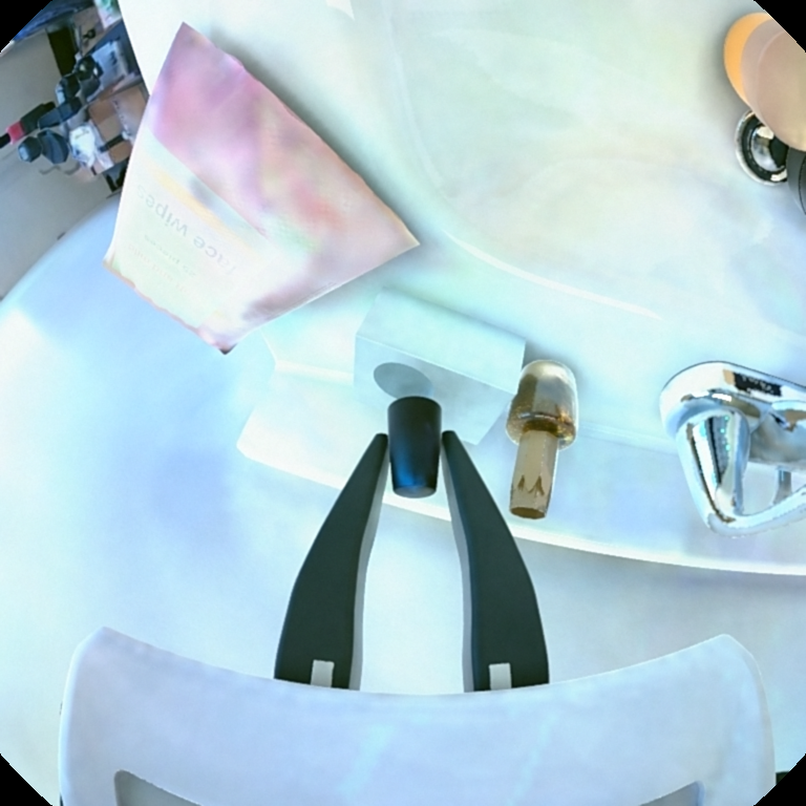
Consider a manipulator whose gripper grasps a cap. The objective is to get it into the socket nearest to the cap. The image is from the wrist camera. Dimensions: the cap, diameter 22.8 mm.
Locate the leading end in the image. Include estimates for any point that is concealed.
x=414, y=410
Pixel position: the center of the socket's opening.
x=403, y=383
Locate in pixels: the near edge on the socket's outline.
x=409, y=366
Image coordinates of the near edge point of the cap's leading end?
x=420, y=395
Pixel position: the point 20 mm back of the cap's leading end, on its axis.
x=414, y=454
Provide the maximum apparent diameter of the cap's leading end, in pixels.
55
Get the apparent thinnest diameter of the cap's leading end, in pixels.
29
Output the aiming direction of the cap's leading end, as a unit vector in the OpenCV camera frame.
[0.01, -0.84, 0.55]
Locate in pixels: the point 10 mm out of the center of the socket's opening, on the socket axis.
x=395, y=402
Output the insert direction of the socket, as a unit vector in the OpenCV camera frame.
[0.32, -0.80, 0.50]
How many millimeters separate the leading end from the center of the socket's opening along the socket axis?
10 mm
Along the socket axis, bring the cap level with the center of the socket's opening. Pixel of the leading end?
x=421, y=391
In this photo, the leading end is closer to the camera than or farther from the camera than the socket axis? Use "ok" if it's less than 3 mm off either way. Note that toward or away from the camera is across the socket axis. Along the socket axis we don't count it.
ok
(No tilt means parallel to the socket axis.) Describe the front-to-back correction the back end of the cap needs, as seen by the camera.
Leaning away from the camera
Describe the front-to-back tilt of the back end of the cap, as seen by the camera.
Leaning toward the camera
